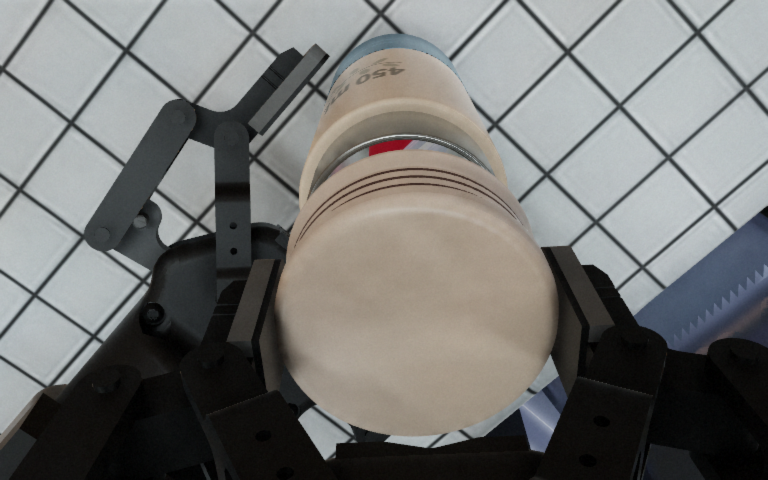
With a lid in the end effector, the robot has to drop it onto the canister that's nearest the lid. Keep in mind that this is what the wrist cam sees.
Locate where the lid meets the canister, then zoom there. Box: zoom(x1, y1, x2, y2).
zoom(190, 0, 620, 430)
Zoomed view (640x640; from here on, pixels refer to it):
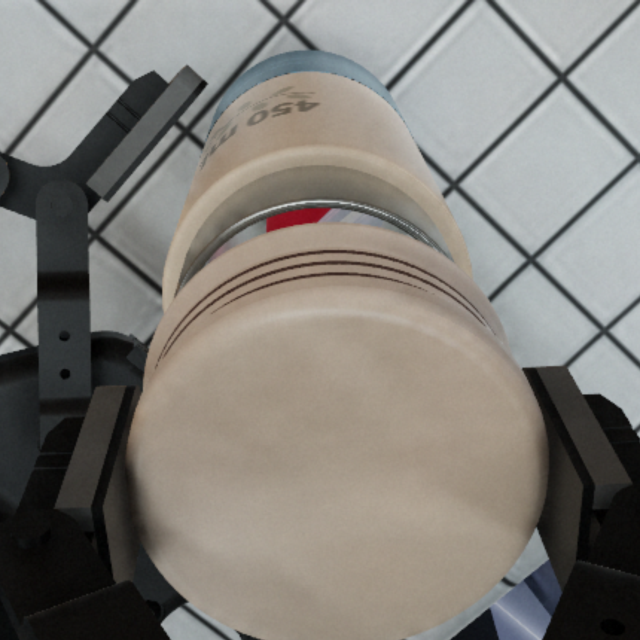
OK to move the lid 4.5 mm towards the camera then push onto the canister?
Not yet. Tilt the lid's back end 3.4° towards the camera, pivoting on its leading end. Then make that move, and push it straight on.
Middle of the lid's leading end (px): [328, 395]
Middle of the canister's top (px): [321, 348]
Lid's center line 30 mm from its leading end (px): [338, 491]
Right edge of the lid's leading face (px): [512, 380]
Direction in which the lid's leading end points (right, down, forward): [-0.02, -0.45, 0.89]
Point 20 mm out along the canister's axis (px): [324, 395]
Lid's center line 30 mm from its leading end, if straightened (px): [335, 481]
